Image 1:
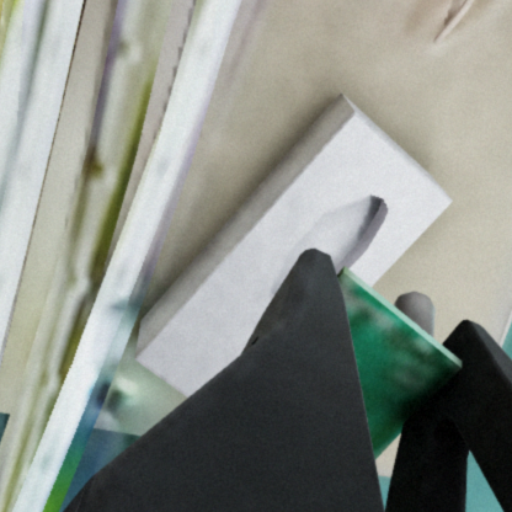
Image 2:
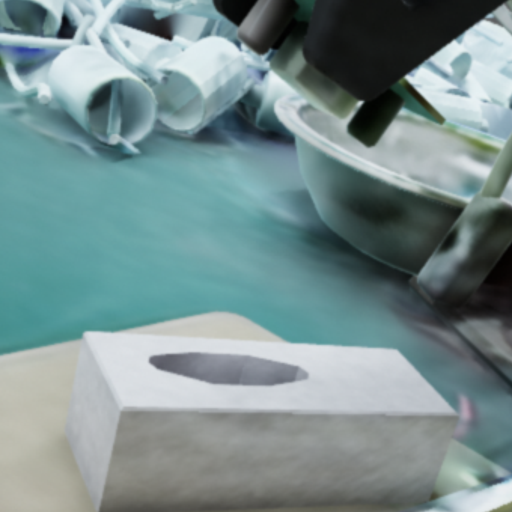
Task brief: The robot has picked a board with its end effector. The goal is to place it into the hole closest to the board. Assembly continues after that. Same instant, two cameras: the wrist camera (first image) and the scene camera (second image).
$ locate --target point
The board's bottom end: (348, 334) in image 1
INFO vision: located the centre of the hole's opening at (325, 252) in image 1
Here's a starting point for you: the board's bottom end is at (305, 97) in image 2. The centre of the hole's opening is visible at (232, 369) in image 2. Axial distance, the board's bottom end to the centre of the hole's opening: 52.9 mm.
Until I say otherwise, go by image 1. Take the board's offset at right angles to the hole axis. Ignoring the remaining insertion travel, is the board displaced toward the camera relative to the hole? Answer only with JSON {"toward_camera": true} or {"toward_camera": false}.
{"toward_camera": true}
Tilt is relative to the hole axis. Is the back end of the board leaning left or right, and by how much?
Left, 17°
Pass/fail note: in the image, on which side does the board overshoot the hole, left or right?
Left
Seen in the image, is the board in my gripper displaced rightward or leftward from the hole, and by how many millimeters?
Leftward, 0.8 mm
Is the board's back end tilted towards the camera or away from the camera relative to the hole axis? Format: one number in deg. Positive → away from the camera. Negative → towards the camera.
21
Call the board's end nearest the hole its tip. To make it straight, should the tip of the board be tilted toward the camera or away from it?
The tip should be tilted 21° away from the camera.
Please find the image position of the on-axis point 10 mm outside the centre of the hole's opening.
(331, 269)
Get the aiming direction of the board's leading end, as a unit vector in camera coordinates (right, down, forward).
[0.08, -0.76, 0.65]
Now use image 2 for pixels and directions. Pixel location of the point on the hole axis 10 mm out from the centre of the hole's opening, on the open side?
(245, 321)
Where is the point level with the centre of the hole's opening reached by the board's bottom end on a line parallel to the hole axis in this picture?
(231, 383)
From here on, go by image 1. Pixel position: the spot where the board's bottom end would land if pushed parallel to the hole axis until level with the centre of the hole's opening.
(313, 226)
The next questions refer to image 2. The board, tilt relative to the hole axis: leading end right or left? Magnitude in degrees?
Left, 19 degrees
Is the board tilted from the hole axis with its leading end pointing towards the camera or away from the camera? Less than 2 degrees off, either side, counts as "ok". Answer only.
Towards
